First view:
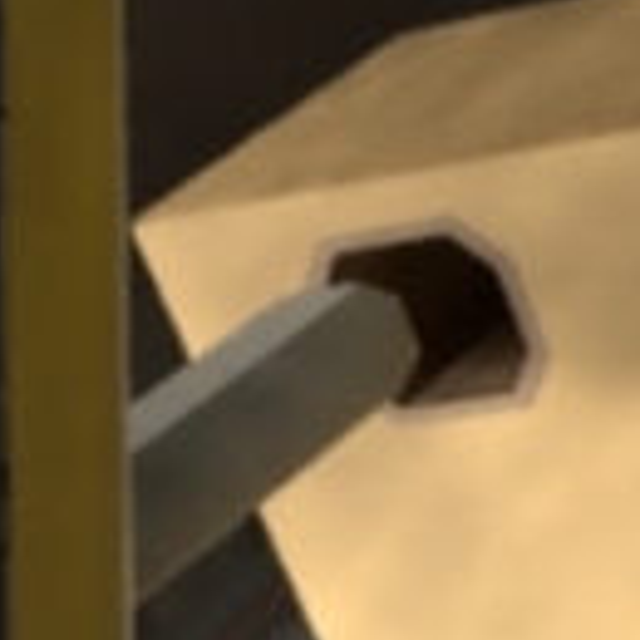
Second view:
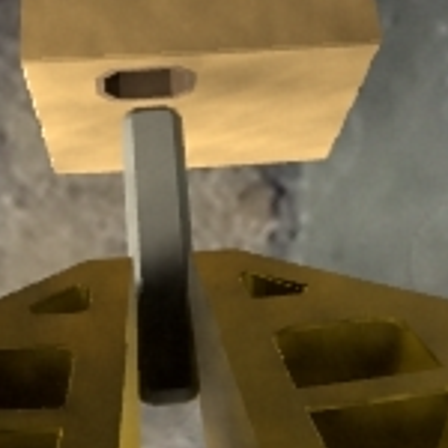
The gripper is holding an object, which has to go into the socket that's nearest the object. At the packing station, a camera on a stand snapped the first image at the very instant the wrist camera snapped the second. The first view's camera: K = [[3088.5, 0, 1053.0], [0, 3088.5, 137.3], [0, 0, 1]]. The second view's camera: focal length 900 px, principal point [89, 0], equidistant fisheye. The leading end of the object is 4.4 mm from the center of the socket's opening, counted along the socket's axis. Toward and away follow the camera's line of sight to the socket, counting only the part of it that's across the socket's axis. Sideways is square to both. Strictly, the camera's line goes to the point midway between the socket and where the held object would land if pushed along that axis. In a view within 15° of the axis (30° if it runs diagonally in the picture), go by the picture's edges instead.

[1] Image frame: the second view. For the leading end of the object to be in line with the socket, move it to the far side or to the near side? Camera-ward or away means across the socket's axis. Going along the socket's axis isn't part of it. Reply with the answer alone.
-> Far side

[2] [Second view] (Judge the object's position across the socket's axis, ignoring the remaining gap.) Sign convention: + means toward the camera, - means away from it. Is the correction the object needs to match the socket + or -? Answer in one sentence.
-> The correction is -.

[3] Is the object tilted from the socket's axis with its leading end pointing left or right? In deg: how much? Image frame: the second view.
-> 1° left

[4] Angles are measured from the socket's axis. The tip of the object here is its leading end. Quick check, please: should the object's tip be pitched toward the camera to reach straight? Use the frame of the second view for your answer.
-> Yes

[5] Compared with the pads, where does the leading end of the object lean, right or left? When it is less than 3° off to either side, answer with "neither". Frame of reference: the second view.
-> neither

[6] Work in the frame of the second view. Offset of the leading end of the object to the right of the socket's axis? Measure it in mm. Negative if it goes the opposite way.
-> 0.4
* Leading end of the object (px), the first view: [361, 328]
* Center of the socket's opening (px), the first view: [424, 323]
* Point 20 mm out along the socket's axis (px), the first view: [161, 546]
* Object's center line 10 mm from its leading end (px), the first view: [229, 429]
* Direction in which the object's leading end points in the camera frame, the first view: [0.37, -0.37, 0.85]
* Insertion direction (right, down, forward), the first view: [0.37, -0.40, 0.84]
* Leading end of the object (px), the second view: [150, 110]
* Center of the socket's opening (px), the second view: [145, 84]
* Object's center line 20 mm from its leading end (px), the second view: [161, 271]
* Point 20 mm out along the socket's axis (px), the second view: [153, 240]
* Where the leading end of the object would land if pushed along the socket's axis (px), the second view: [149, 77]
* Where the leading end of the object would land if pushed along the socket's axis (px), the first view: [415, 284]

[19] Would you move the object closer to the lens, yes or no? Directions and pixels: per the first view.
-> No

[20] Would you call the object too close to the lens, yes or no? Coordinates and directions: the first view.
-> Yes

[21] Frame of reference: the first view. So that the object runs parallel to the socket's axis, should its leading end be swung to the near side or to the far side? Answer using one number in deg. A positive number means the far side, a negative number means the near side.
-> -1

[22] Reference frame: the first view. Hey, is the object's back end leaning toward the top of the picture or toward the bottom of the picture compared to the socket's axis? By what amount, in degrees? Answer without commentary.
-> 1° up

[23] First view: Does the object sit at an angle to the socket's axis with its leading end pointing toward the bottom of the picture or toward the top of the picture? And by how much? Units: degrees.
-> 1° down
